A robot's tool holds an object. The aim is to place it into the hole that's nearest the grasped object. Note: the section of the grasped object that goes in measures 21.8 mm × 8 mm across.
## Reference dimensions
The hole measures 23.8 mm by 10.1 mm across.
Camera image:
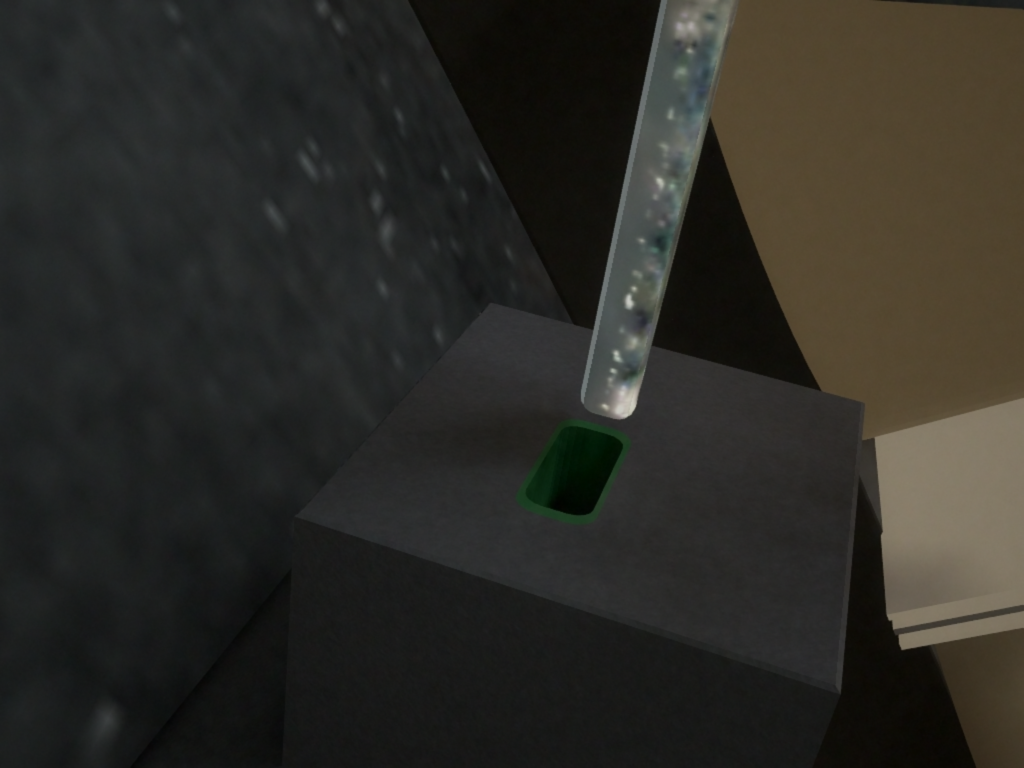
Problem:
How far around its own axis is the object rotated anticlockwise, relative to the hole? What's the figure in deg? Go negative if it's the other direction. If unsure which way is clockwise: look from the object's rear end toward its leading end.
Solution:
6.2
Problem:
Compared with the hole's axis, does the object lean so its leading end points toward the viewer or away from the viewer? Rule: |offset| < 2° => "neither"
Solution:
Away
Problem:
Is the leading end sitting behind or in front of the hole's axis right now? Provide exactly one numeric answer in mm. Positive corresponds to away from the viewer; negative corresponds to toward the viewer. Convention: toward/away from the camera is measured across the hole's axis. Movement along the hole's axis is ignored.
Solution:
8
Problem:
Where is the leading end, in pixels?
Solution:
(615, 375)
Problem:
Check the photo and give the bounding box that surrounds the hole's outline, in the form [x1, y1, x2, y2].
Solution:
[527, 426, 622, 515]
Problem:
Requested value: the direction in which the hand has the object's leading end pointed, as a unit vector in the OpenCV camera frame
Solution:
[-0.10, 0.72, 0.69]
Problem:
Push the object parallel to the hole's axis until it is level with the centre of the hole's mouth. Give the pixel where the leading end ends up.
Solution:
(601, 443)
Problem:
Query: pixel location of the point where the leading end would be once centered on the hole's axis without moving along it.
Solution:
(590, 397)
